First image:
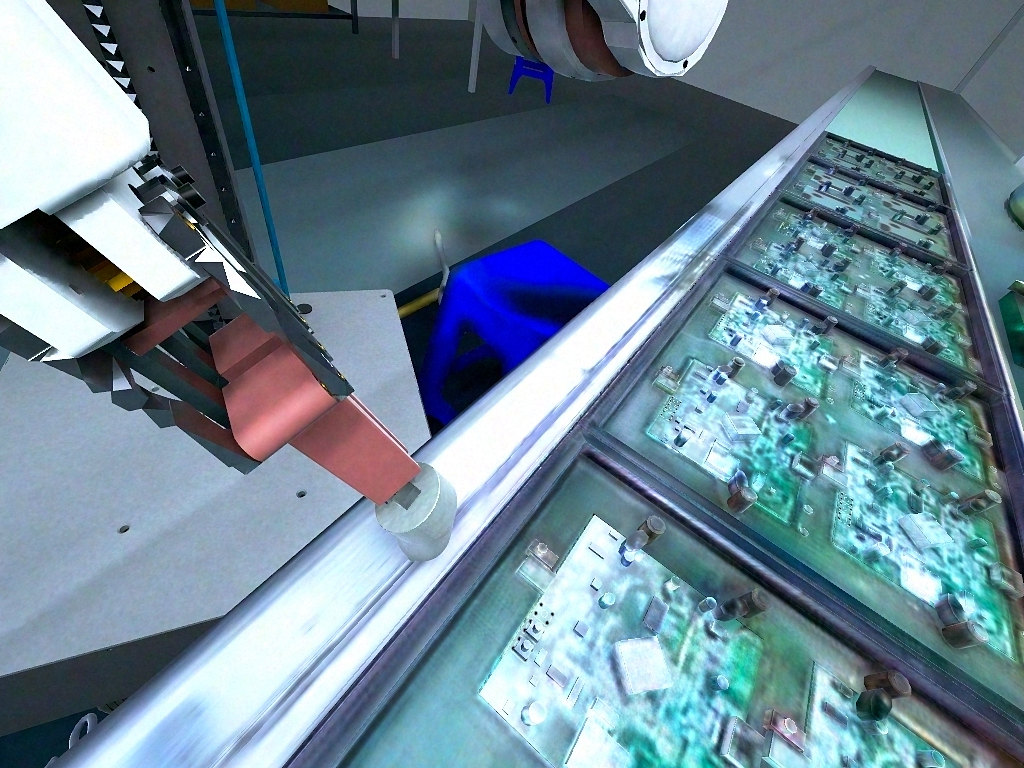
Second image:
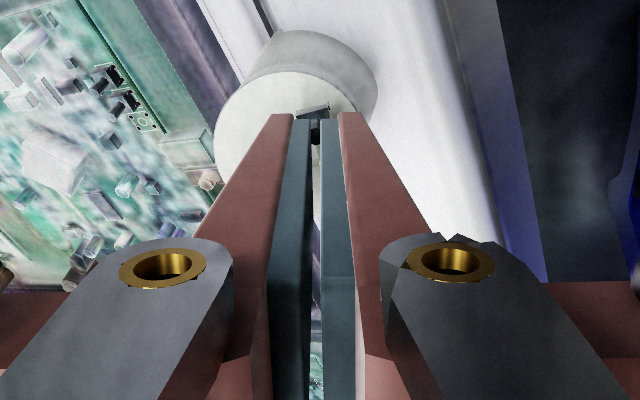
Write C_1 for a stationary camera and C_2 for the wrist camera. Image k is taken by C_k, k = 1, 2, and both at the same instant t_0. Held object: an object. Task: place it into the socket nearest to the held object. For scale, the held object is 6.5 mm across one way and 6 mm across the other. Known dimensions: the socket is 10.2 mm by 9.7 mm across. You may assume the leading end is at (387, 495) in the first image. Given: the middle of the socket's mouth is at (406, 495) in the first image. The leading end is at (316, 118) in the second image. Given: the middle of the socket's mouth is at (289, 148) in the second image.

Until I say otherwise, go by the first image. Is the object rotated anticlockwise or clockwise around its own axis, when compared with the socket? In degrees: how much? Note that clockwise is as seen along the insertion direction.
anticlockwise, 1°
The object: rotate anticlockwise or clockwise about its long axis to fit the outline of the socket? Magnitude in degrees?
clockwise, 1°
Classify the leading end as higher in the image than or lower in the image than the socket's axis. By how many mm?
lower, 4 mm
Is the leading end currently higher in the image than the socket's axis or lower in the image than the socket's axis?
lower
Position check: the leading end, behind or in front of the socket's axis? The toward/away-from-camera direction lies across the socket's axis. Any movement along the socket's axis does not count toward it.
behind
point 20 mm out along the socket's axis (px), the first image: (377, 474)
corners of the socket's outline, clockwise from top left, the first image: (407, 480), (421, 491), (406, 511), (391, 499)
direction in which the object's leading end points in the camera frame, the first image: [0.29, 0.65, 0.70]
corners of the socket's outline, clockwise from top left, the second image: (258, 131), (308, 118), (320, 165), (271, 177)
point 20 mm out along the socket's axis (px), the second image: (282, 177)
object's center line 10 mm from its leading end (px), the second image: (315, 135)
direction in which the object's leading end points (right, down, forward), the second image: [0.00, -0.41, 0.91]
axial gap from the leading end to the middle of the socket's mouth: 2 mm
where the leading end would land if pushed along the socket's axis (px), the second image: (316, 117)
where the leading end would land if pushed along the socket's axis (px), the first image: (389, 497)
